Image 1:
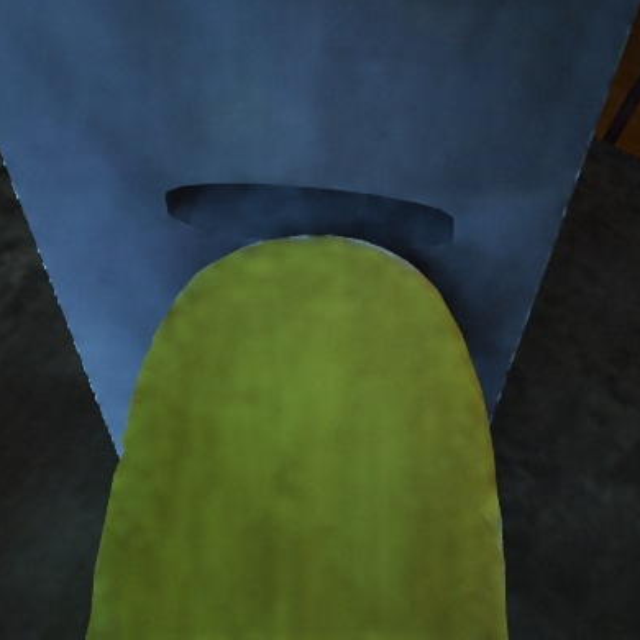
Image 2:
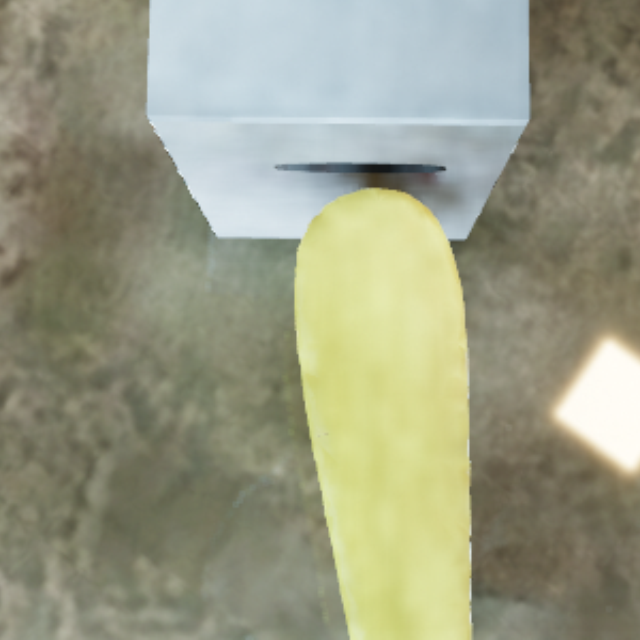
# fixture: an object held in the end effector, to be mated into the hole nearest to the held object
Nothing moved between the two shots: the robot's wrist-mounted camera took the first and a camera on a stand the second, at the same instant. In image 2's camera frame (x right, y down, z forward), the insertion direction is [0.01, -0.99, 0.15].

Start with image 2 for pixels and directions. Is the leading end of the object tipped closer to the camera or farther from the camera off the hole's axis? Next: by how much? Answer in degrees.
1° closer
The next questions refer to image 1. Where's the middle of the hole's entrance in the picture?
(306, 216)
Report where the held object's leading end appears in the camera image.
(310, 241)
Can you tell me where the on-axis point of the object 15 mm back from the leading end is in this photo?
(309, 412)
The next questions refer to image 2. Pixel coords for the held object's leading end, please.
(365, 189)
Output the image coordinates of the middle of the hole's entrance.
(360, 168)
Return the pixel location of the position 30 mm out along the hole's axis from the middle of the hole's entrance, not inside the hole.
(358, 393)
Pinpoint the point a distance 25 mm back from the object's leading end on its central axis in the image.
(389, 375)
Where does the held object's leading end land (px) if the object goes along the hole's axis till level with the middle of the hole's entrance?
(365, 168)
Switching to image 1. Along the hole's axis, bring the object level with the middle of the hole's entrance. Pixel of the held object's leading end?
(315, 216)
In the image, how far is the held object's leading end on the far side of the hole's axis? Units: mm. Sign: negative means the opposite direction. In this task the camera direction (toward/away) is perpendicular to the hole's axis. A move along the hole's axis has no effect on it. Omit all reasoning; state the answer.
0
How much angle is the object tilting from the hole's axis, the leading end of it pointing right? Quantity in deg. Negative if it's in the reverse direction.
-8
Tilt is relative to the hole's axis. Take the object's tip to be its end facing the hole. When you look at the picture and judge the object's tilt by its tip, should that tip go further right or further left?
The tip should go further right.
